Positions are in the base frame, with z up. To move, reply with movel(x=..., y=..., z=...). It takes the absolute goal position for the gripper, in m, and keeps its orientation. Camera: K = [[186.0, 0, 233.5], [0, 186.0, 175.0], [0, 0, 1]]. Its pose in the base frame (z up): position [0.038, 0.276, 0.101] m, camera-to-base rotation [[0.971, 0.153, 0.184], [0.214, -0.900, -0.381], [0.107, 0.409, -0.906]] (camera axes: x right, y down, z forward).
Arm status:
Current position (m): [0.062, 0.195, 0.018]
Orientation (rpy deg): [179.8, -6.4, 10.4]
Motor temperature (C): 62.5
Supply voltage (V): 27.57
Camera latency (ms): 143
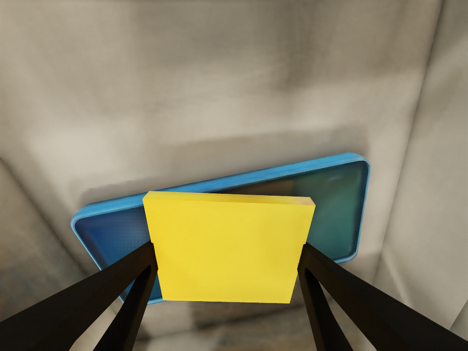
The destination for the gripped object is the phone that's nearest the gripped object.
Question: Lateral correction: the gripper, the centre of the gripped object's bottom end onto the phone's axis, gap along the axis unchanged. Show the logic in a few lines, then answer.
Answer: Now at [0.062, 0.195, 0.018]
Move by [0.005, 0.000, 0.000]
x: 0.062 + 0.005 = 0.067
y: 0.195 + 0.000 = 0.195
z: 0.018 + 0.000 = 0.018
So: movel(x=0.067, y=0.195, z=0.018)
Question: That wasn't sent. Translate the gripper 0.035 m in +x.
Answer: movel(x=0.097, y=0.195, z=0.018)
